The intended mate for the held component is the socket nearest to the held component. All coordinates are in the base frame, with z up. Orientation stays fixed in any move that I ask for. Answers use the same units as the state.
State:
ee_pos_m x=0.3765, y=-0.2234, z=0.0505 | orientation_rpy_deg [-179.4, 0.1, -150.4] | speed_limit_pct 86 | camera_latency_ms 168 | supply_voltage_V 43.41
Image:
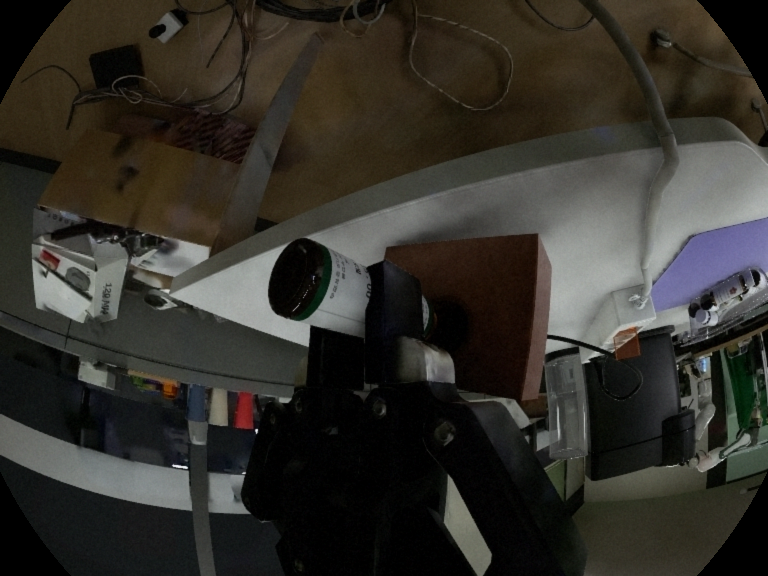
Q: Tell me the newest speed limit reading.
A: 86%

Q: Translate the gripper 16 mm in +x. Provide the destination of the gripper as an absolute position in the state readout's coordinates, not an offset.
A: x=0.3925, y=-0.2234, z=0.0505
